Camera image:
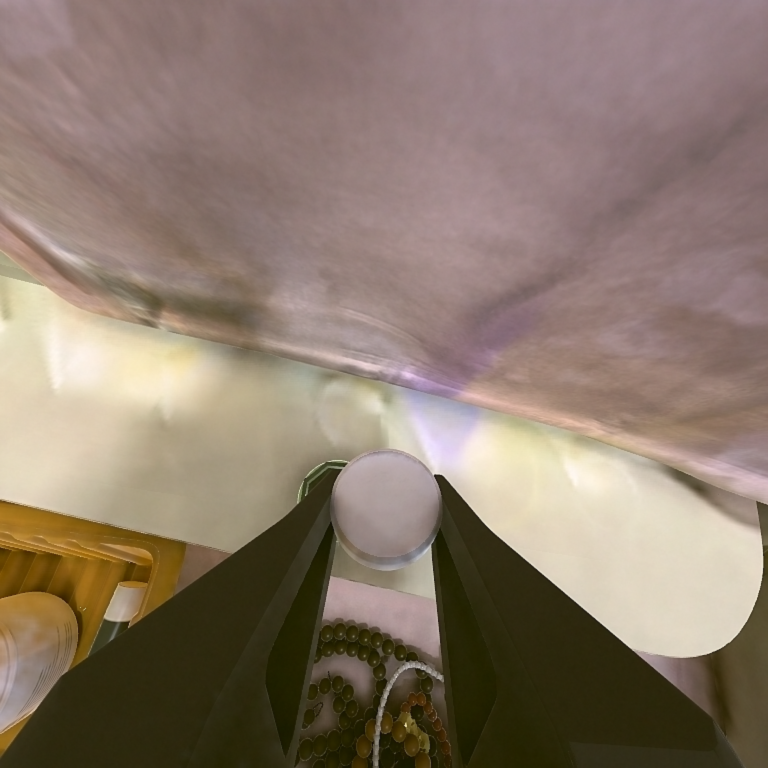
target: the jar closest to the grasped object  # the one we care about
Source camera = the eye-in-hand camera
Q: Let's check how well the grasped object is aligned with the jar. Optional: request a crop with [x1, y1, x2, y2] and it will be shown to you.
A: [230, 340, 530, 640]
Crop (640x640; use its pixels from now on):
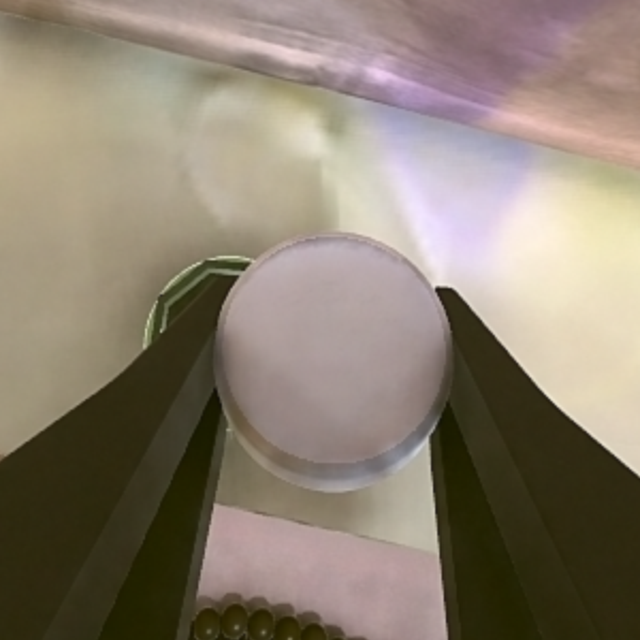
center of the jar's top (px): (227, 336)
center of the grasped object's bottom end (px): (331, 361)
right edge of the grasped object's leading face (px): (445, 358)
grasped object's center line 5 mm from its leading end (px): (332, 349)
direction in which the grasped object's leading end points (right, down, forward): [-0.03, 0.63, 0.78]
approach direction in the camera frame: [-0.12, 0.38, 0.92]
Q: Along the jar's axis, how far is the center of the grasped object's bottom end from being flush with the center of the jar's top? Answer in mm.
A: Hard to tell when looking along the axis: about 12 to 25 mm. A look from the side would settle it.
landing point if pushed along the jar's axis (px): (315, 364)
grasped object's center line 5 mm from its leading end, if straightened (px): (336, 360)
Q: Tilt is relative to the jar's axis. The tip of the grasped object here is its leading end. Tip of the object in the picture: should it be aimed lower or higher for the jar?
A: higher
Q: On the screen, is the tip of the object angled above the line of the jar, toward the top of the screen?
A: No
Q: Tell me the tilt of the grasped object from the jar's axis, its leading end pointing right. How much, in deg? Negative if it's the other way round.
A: 5
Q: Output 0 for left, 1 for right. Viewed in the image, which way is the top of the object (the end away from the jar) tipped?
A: 0
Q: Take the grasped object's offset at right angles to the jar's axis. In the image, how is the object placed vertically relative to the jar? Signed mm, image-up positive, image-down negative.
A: -4.3 mm
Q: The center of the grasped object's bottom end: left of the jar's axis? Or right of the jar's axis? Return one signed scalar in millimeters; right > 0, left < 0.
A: 15.0
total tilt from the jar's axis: 17°
